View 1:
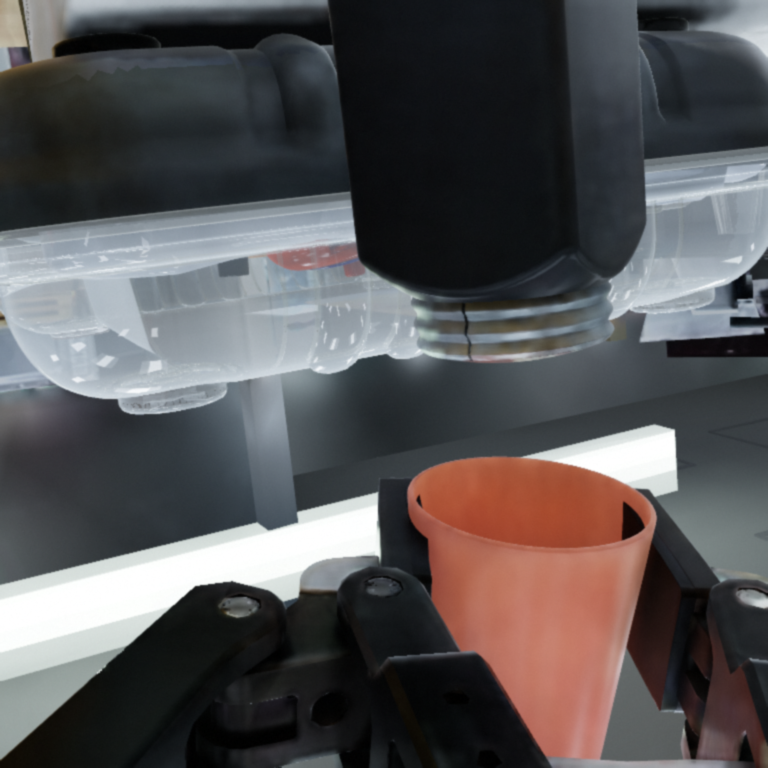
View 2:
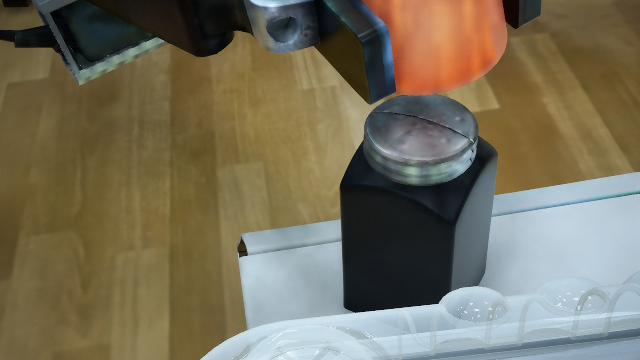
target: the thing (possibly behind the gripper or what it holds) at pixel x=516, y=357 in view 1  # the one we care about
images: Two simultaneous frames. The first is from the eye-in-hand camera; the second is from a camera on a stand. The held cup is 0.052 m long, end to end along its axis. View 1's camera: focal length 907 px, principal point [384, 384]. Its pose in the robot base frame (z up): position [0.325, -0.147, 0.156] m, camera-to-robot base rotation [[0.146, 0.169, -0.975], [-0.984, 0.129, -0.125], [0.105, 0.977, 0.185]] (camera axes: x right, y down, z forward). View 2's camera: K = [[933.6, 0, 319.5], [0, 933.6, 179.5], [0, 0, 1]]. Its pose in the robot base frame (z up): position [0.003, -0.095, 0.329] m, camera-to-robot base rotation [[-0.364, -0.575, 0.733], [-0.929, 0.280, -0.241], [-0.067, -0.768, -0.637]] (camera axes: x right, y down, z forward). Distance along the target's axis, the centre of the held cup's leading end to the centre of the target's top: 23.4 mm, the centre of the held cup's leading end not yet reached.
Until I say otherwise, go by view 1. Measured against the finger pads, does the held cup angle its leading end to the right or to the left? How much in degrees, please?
1 deg left
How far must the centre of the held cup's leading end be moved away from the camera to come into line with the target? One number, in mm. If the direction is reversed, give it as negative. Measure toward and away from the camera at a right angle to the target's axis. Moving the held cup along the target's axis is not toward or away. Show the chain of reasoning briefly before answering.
View 1: leading end at [530, 494], target at [516, 357]
View 2: leading end at [424, 42], target at [418, 115]
Let g be the gap along the axis, d the offset away from view 1's camera, and s the offset to the right in view 1
s ≈ 0.4 mm
In view 1 it looks 22.7 mm out along the axis: 0.99 g - 0.17 d = 22.7
In view 2 it looks 1.5 mm across the axis (right is positive): 0.67 d + 0.74 s = 1.5
Solving: g = 23.2 mm, d = 1.8 mm
So: -1.8
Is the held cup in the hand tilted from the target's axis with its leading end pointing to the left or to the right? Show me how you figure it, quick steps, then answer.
Leading end at [530, 494]
30 mm back along its center line: [516, 658]
If it were straight, that would be at [543, 662]
The difference has a component of 26.4 px to the left
At about 5.89 px/mm, that's 26.4 / 5.89 = 4.5 mm
Its tail end leans asin(4.5 / 30) = 9° that way, so its leading end points to the right
So: right
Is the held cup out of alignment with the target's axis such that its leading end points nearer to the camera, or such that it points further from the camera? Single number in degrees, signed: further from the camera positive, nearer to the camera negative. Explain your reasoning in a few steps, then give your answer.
Leading end at [530, 494]
30 mm back along its center line: [516, 658]
If it were straight, that would be at [543, 662]
The difference has a component of 3.4 px further from the camera
At about 2.88 px/mm, that's 3.4 / 2.88 = 1.2 mm
Its tail end leans asin(1.2 / 30) = 2° that way, so its leading end points nearer to the camera
So: -2
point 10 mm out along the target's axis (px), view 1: [521, 418]
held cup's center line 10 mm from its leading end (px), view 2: [421, 10]
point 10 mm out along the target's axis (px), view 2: [418, 84]
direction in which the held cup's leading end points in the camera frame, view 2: [0.16, 0.68, 0.72]
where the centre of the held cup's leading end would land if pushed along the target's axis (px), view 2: [424, 117]
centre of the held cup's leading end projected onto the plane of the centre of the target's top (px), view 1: [519, 355]
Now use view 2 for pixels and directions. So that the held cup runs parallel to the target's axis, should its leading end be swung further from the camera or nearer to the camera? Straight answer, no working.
nearer
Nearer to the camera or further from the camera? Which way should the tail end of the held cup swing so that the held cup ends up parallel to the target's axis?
further
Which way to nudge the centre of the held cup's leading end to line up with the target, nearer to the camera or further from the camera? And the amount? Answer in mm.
1.1 mm further
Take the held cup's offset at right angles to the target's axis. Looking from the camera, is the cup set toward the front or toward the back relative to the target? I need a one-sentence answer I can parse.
It is set toward the front.
